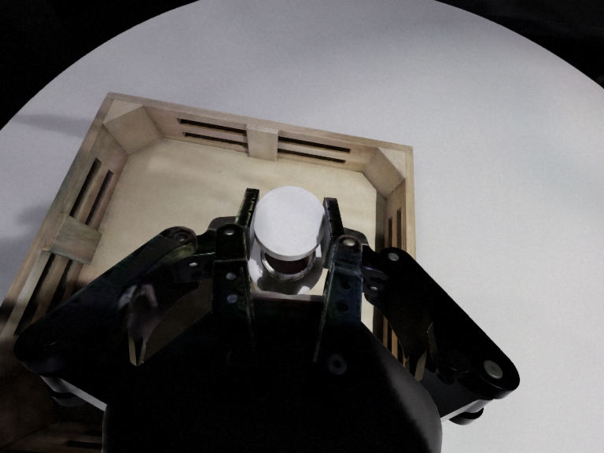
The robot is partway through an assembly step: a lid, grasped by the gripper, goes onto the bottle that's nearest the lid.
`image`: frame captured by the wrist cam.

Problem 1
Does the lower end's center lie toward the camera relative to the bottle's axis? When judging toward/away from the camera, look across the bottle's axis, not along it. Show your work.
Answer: Lower end at (289, 225), bottle at (288, 249)
Gap along the axis ≈ 23.1 mm
Pushed straight on, it lands at (286, 238)
Its miss has a component of 10.9 px away from the camera
Scale that way ≈ 1.5 px/mm
Offset = 10.9 / 1.5 = 7.3 mm
Final answer: no

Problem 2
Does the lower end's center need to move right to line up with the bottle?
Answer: yes

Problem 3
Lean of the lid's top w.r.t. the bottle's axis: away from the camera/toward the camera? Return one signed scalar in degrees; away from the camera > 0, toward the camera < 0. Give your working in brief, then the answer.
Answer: If it were straight, the lid would be seen about 20° from end-on
It's seen about 19° from end-on
Its top leans 20 - 19 = 1° toward the camera, so its lower end points away from the camera
Final answer: -1
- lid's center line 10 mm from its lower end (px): (290, 220)
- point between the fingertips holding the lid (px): (290, 206)
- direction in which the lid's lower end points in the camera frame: [-0.11, 0.31, 0.94]
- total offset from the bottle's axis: 8.0 mm
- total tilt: 2 deg
